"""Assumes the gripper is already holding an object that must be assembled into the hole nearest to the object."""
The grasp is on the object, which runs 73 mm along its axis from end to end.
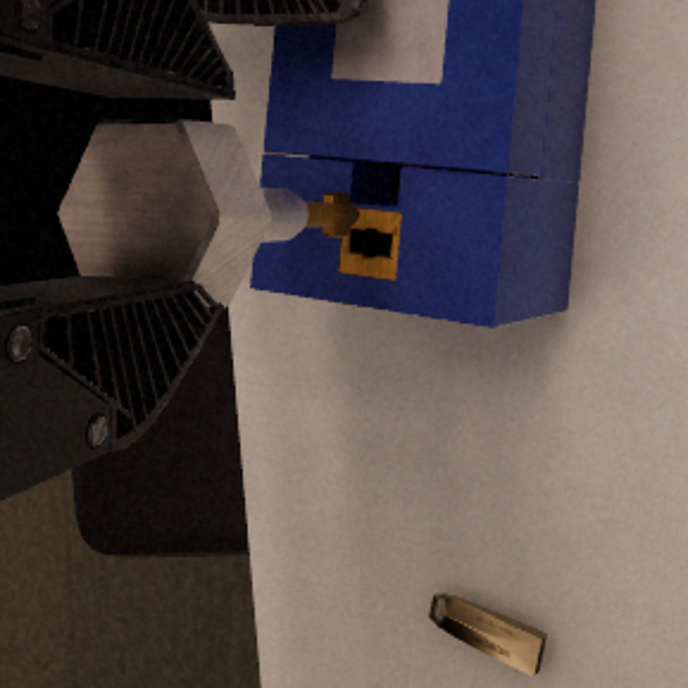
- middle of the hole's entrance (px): (369, 243)
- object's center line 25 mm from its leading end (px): (293, 214)
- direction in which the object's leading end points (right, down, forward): [0.42, 0.03, 0.91]
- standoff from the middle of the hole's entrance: 9.3 mm
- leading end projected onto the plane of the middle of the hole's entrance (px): (374, 214)
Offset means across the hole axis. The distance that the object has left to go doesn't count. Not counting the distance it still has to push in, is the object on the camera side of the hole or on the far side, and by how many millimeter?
On the camera side, 1.6 mm.
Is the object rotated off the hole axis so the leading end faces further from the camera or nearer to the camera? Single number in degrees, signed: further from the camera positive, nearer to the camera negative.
-0.8
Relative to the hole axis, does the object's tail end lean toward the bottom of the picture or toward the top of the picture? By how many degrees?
0.6° down
